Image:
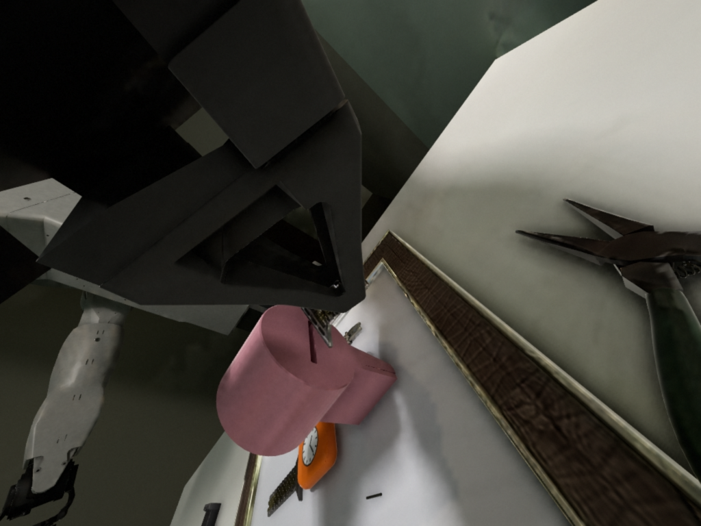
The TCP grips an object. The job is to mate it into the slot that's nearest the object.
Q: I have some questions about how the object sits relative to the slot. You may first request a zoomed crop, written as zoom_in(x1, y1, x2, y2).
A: zoom_in(240, 270, 350, 380)
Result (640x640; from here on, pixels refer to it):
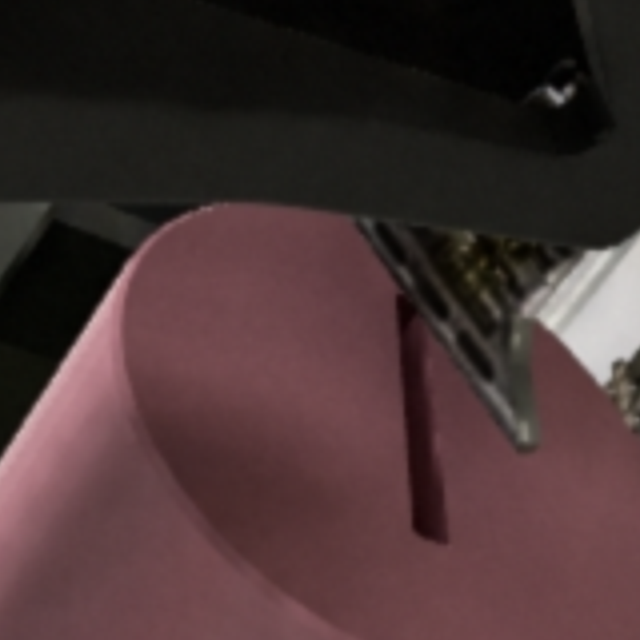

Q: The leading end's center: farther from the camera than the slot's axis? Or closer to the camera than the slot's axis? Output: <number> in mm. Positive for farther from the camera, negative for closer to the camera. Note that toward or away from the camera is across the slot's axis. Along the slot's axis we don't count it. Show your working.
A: Leading end at (427, 320), slot at (419, 403)
Gap along the axis ≈ 6.9 mm
Pushed straight in, it lands at (388, 376)
Its miss has a component of 3.3 px farther from the camera
Scale that way ≈ 6.09 px/mm
Offset = 3.3 / 6.09 = 0.5 mm
So: 0.5

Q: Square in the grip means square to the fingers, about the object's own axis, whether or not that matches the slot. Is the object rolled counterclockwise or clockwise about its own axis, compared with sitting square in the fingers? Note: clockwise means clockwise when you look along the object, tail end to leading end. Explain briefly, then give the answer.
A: Across its leading end, its midline runs from (345, 206) to (522, 453)
Square in the fingers, that would run from (382, 220) to (483, 446)
So it's rolled about 19° counterclockwise
So: counterclockwise

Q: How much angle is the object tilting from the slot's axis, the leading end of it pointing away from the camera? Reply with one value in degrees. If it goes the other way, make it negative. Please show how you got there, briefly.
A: If it were straight, the object would be seen about 61° from end-on
It's seen about 68° from end-on
Its tail end leans 68 - 61 = 7° farther from the camera, so its leading end points closer to the camera
So: -7

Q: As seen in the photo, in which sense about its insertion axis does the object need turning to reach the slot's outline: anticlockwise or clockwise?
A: clockwise
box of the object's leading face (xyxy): [336, 205, 532, 454]
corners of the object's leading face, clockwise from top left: (336, 205), (355, 209), (532, 454), (514, 454)
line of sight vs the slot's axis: 58°
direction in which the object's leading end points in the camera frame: [-0.64, 0.76, 0.05]
